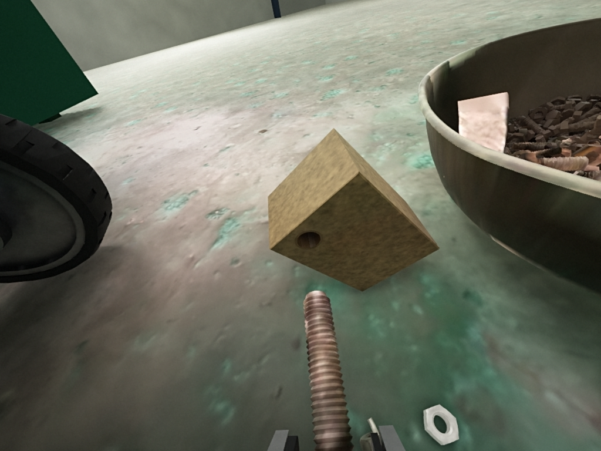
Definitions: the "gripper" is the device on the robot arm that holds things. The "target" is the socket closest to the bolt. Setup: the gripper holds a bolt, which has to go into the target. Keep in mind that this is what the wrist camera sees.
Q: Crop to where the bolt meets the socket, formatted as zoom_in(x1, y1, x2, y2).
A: zoom_in(180, 170, 450, 440)
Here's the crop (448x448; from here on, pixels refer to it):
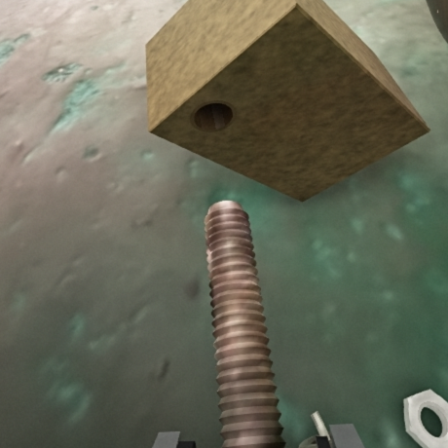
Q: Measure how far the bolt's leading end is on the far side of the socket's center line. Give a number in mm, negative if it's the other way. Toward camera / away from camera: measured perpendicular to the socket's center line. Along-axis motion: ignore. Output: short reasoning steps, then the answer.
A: Leading end at [225, 209], socket at [213, 116]
Gap along the axis ≈ 29.5 mm
Pushed straight in, it lands at [209, 125]
Its miss has a component of 7.4 px to the far side
Scale that way ≈ 2.04 px/mm
Offset = 7.4 / 2.04 = 3.6 mm
=> 3.6
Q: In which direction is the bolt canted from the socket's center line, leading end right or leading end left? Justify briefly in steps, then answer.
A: Leading end at [225, 209]
30 mm back along its center line: [241, 342]
If it were straight, that would be at [249, 341]
The difference has a component of 8.6 px left
At about 4.79 px/mm, that's 8.6 / 4.79 = 1.8 mm
Its back end leans asin(1.8 / 30) = 3° that way, so its leading end points right
=> Right
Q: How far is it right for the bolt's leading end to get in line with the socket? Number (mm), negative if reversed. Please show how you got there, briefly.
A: Leading end at [225, 209], socket at [213, 116]
Gap along the axis ≈ 29.5 mm
Pushed straight in, it lands at [209, 125]
Its miss has a component of 5.2 px left
Scale that way ≈ 3.14 px/mm
Offset = 5.2 / 3.14 = 1.7 mm
=> 1.7
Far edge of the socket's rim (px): [215, 129]
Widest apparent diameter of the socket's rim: 40 px
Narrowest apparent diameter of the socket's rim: 26 px
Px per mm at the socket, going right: 3.2
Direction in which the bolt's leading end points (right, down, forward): [-0.06, -0.70, 0.71]
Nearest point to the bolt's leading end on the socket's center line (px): [230, 201]
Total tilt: 4 degrees
